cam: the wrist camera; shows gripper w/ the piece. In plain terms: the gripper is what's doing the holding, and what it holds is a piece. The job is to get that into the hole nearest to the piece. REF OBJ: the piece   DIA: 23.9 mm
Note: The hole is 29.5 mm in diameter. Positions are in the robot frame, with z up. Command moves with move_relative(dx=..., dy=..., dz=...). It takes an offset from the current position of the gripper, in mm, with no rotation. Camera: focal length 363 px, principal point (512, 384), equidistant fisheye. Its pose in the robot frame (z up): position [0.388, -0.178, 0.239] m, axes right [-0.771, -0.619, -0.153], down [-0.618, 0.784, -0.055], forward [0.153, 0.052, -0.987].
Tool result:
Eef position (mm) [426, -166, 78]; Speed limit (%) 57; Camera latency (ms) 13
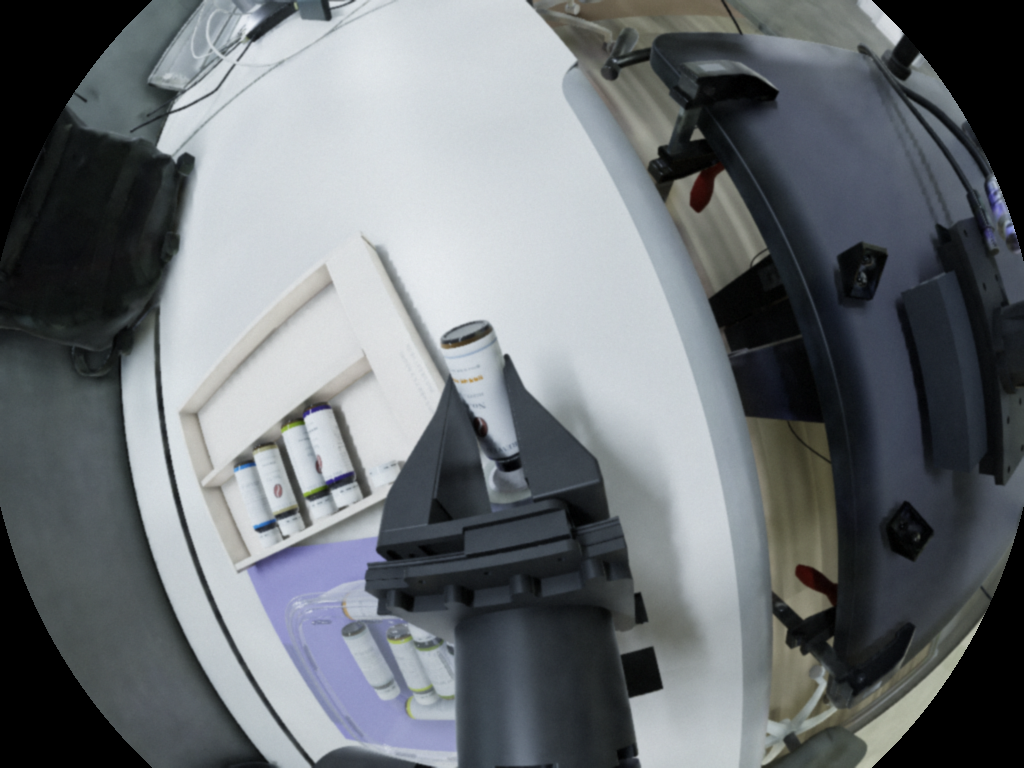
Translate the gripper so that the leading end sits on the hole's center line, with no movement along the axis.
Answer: move_relative(dx=2, dy=0, dz=-4)
